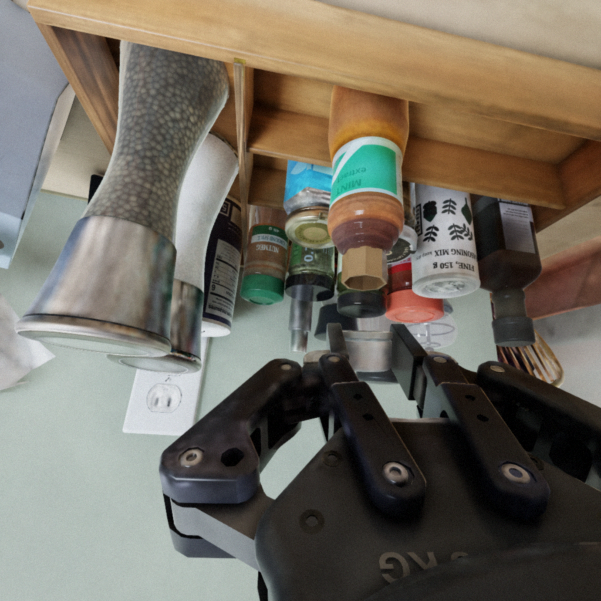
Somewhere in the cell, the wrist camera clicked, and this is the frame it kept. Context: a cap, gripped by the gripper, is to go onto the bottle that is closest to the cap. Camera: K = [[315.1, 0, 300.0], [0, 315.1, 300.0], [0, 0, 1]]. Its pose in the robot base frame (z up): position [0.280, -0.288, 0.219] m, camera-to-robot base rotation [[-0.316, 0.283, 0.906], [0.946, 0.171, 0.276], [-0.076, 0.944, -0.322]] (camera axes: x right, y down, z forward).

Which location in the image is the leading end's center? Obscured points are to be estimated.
(363, 331)

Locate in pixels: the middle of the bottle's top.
(363, 283)

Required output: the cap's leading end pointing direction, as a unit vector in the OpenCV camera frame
[0.02, -1.00, 0.07]

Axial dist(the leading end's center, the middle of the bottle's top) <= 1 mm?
no

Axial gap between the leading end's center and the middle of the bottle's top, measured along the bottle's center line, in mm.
26.6 mm

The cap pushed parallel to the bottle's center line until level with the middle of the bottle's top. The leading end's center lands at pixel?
(364, 284)

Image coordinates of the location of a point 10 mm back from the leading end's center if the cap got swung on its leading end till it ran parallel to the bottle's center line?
(363, 349)

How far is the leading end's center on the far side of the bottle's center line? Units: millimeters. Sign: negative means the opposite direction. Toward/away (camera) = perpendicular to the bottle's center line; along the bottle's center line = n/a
1.8

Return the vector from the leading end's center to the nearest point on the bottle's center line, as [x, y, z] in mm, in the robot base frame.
[-1.5, -1.0, 0.0]

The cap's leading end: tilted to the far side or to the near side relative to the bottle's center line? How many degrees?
15.2° to the near side

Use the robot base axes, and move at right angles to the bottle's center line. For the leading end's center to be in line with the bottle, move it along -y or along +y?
-y

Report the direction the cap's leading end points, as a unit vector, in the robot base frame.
[-0.23, -0.13, -0.97]

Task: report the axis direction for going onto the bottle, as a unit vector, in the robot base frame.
[0.00, 0.00, -1.00]
